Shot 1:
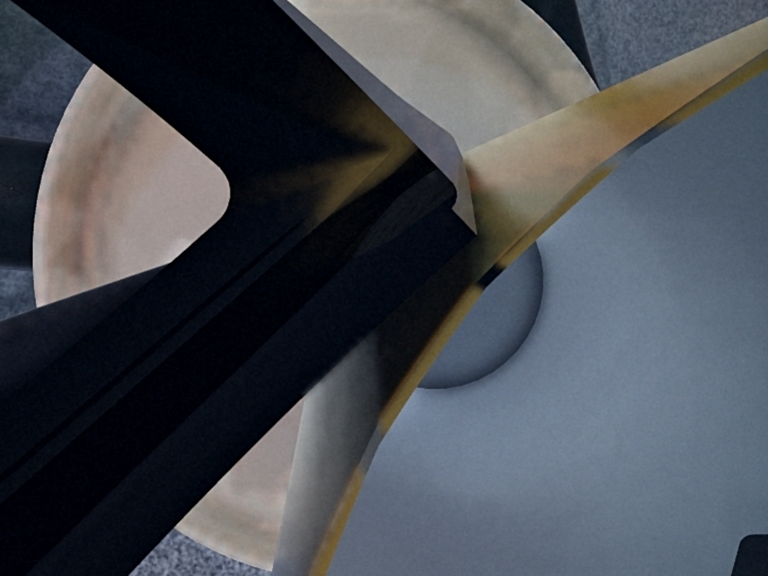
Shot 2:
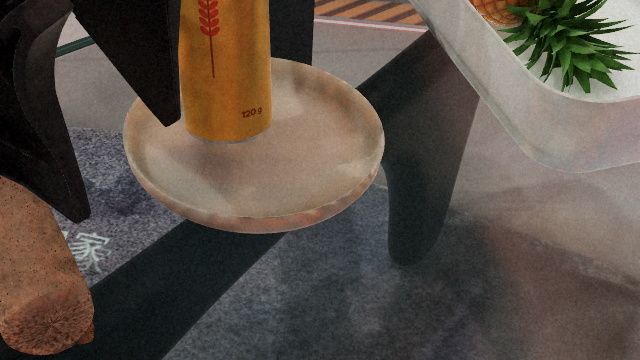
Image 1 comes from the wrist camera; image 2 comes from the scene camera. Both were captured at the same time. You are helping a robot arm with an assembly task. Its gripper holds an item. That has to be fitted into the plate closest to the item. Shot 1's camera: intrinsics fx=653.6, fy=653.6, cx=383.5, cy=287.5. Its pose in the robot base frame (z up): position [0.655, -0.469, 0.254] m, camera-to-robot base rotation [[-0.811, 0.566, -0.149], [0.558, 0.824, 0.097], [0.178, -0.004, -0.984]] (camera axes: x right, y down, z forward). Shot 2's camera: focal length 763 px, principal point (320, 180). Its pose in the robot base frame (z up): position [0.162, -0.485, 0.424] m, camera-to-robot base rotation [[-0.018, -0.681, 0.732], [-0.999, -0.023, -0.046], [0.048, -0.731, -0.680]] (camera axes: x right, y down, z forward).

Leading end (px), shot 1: (437, 284)
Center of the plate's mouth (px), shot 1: (364, 257)
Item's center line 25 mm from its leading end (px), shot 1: (451, 295)
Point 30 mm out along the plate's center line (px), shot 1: (381, 252)
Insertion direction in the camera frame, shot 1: [-0.18, 0.00, 0.98]
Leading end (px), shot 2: (229, 122)
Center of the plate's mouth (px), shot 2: (254, 127)
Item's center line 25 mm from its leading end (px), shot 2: (226, 92)
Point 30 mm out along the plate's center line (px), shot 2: (254, 96)
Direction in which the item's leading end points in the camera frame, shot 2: [0.00, 0.83, 0.55]
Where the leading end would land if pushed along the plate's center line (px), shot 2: (229, 136)
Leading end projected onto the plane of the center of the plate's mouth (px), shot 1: (426, 284)

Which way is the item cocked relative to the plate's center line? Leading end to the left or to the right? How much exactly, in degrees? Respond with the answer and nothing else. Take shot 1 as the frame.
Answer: Right, 6°

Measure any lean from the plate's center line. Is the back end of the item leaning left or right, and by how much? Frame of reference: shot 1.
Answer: Left, 6°

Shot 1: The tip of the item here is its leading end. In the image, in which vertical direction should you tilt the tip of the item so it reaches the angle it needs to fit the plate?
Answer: Down

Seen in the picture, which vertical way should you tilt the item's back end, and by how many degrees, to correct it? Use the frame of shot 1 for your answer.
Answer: Up, 7°

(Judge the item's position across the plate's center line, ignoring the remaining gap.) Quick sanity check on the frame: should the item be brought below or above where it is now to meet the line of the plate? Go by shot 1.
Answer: Above

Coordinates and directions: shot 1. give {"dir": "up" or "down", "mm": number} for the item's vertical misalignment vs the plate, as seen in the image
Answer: {"dir": "down", "mm": 8.6}

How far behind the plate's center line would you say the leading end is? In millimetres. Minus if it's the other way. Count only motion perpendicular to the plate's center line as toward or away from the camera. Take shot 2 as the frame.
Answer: -10.2

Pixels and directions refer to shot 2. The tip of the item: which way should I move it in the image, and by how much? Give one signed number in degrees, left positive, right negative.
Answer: 2°

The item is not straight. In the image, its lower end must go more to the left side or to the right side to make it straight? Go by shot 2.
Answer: left
